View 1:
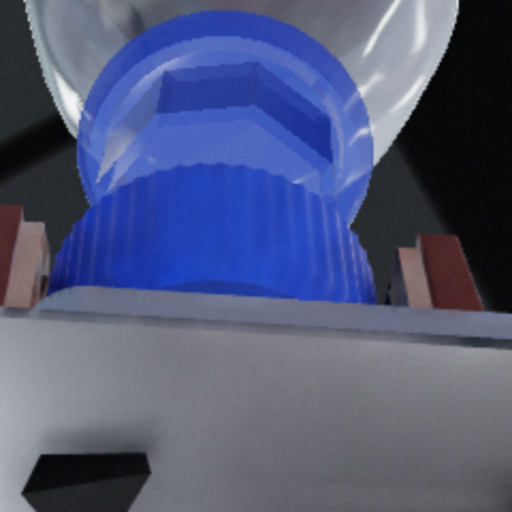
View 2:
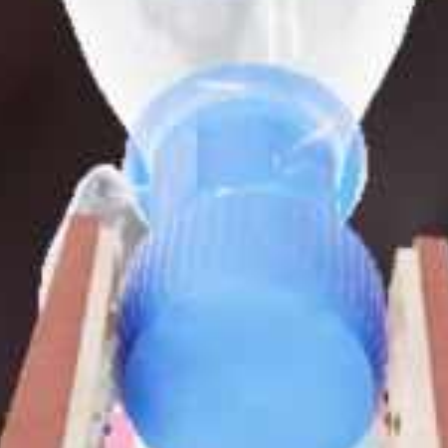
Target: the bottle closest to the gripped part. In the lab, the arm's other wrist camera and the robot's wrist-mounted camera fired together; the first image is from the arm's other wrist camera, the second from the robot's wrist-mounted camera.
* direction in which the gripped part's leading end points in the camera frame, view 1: [-0.03, -0.52, 0.85]
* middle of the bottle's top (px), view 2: [248, 252]
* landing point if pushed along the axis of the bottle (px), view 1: [216, 246]
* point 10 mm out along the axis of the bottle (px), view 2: [250, 309]
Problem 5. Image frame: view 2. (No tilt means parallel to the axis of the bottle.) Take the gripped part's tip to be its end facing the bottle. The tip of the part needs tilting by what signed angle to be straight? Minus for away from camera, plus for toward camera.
+6.8°
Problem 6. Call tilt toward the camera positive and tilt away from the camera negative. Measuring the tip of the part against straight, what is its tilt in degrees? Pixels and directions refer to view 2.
-6.8°
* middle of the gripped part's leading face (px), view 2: [252, 302]
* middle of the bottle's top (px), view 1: [219, 219]
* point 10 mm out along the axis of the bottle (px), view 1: [215, 264]
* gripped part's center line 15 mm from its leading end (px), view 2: [249, 386]
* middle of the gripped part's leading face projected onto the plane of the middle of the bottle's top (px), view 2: [250, 233]
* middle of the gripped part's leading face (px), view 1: [211, 303]
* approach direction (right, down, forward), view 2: [-0.03, -0.50, 0.86]
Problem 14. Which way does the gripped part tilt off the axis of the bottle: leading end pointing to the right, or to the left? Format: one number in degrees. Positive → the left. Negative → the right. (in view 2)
-2.7
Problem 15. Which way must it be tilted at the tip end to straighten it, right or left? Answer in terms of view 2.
left
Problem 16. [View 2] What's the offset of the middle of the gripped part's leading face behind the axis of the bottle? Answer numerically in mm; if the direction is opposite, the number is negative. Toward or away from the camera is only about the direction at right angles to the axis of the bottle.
-3.0
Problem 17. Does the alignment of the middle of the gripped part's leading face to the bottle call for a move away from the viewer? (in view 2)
yes
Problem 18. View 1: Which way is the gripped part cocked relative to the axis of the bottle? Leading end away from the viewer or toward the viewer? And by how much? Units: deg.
toward, 6.5 degrees
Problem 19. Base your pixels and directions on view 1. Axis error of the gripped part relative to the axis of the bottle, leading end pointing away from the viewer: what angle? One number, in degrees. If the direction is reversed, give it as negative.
-6.5
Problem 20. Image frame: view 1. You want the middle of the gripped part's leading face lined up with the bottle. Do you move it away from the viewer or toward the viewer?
toward
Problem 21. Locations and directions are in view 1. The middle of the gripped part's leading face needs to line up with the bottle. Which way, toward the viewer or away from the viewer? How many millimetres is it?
toward, 3.0 mm
